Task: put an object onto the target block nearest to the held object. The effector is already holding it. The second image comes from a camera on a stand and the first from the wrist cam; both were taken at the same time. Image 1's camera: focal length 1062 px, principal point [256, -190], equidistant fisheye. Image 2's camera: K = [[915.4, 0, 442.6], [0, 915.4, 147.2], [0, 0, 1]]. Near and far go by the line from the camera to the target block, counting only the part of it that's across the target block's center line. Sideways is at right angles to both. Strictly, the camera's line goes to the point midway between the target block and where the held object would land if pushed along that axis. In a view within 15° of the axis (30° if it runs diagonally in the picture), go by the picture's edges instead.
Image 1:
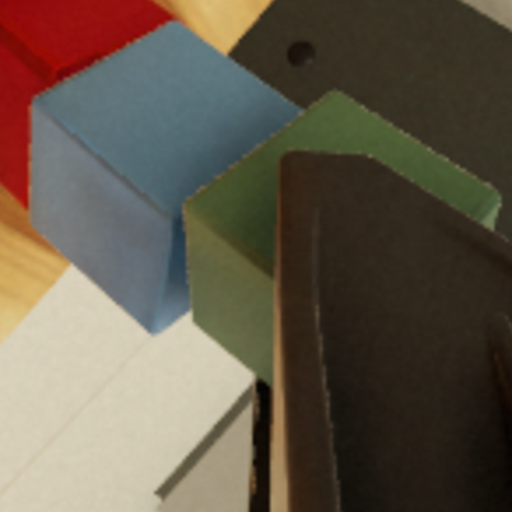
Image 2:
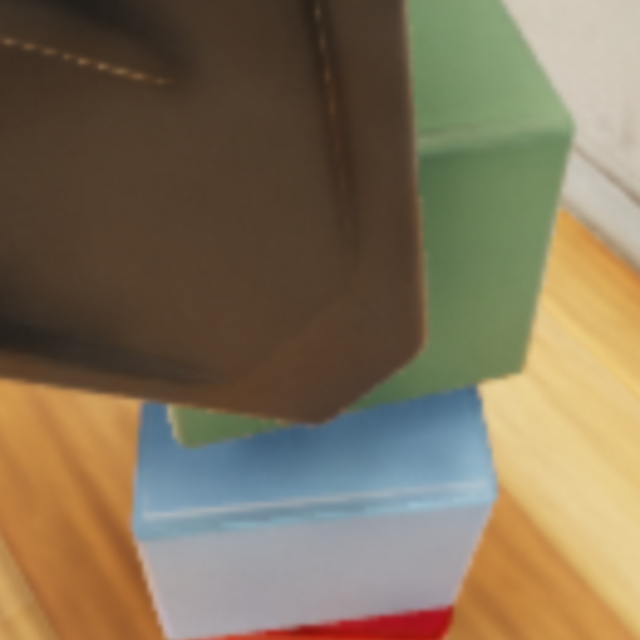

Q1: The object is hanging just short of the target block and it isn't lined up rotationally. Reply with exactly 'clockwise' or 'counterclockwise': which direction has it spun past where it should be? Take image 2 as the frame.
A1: counterclockwise
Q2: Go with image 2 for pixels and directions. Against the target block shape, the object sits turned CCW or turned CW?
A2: CCW
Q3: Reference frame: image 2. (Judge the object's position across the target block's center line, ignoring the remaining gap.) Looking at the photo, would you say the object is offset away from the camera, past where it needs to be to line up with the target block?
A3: Yes
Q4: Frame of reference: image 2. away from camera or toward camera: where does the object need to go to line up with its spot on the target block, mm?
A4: toward camera, 6 mm
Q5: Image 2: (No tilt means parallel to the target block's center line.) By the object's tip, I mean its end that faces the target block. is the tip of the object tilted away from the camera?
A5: no
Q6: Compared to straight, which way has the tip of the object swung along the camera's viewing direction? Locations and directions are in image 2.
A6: Toward the camera
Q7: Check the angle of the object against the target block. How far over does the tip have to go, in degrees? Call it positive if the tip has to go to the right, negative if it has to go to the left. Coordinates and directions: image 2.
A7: -4°
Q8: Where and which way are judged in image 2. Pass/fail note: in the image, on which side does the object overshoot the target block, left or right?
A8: Right
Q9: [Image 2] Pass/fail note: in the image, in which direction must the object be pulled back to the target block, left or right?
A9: Left
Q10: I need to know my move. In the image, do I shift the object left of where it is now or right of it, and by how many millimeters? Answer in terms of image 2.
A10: Left of it, 1 mm
